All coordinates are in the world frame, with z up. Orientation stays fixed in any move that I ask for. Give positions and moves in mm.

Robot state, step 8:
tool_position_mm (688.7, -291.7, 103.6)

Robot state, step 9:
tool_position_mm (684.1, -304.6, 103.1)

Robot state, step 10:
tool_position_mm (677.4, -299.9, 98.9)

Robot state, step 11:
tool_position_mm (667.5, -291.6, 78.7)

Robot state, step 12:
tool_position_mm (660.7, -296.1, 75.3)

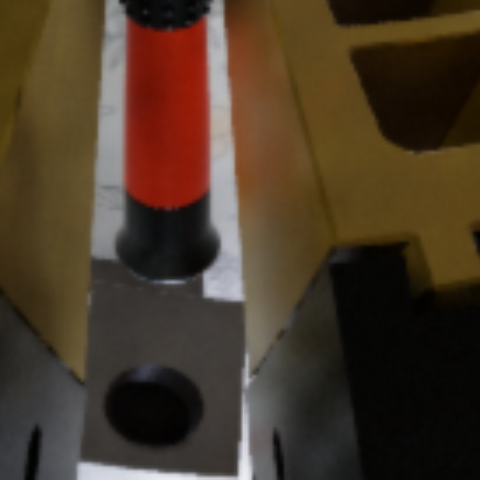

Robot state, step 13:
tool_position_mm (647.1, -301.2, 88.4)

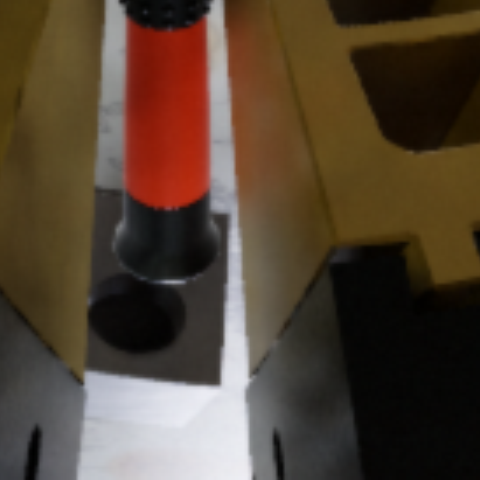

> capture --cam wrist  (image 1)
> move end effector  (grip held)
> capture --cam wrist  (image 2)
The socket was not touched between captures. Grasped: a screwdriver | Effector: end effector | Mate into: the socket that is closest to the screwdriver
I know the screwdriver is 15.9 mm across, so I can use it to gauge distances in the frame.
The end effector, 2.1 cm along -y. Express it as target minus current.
(0.0, -21.0, 0.0)
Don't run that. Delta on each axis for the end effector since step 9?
(-37.0, 3.4, -14.7)
